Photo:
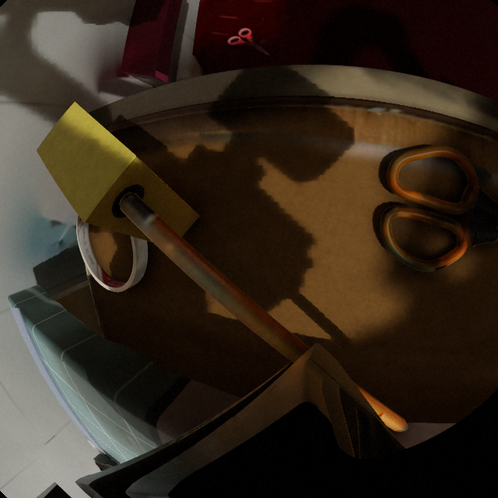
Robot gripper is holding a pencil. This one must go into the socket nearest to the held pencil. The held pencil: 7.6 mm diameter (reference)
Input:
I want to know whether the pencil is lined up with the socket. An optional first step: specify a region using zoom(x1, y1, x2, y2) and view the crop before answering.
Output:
zoom(60, 180, 160, 280)
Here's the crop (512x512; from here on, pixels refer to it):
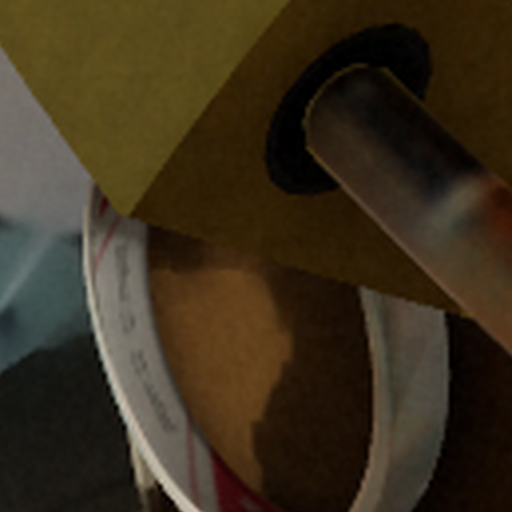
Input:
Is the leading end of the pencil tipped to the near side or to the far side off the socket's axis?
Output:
Near side
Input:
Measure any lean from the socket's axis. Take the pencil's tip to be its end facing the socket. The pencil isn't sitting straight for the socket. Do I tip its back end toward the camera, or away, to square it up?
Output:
Toward
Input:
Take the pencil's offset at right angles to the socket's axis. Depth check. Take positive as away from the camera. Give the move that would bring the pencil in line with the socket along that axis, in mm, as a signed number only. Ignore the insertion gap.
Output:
+4.8
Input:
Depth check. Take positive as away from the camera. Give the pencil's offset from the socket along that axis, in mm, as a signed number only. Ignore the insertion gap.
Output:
-4.8
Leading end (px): (334, 96)
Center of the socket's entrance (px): (350, 112)
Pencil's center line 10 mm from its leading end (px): (429, 192)
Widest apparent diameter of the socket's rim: 182 px
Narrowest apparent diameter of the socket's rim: 100 px
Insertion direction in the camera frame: [-0.75, -0.65, 0.10]
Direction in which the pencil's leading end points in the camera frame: [-0.75, -0.67, -0.04]
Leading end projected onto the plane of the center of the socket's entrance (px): (322, 84)
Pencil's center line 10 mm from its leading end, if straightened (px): (422, 187)
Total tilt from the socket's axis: 8°
